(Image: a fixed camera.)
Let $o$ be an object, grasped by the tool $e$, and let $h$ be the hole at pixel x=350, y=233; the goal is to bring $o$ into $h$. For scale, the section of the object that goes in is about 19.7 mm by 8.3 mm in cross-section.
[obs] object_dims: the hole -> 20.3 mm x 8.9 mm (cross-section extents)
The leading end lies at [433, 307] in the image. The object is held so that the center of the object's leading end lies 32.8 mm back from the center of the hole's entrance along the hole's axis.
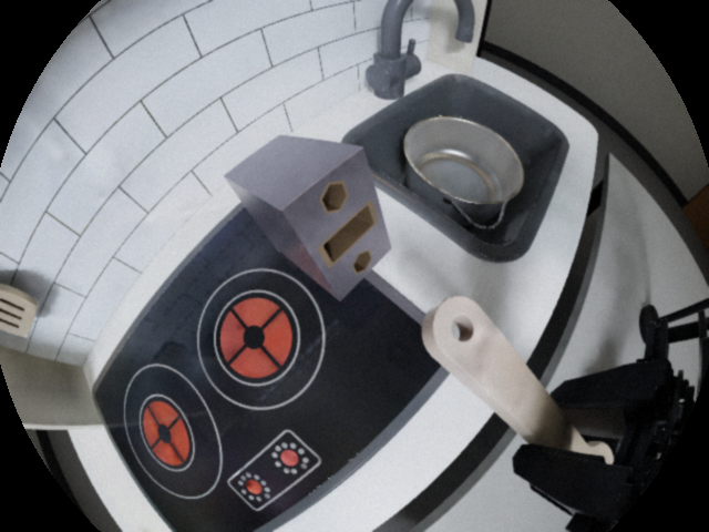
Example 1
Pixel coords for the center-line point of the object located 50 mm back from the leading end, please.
[527, 406]

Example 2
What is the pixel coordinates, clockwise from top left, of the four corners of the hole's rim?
[322, 245], [368, 204], [374, 223], [332, 263]

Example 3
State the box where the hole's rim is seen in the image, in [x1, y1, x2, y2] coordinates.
[322, 204, 374, 263]

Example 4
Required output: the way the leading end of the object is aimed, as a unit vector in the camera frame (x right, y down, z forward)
[-0.69, -0.70, 0.18]

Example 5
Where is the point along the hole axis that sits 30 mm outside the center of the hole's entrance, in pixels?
[428, 277]

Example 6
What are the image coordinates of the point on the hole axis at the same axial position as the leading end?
[436, 282]

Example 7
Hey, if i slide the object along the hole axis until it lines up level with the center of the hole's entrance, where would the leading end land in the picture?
[356, 259]

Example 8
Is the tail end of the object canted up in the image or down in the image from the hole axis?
down

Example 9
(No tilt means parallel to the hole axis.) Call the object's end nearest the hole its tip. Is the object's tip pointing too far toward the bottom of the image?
No

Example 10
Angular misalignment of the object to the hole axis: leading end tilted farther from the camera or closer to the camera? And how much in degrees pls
closer, 24°

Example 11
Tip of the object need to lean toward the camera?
No

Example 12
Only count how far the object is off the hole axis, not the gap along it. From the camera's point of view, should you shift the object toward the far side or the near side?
The near side

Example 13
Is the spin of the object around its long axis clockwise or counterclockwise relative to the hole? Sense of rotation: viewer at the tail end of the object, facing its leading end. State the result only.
clockwise
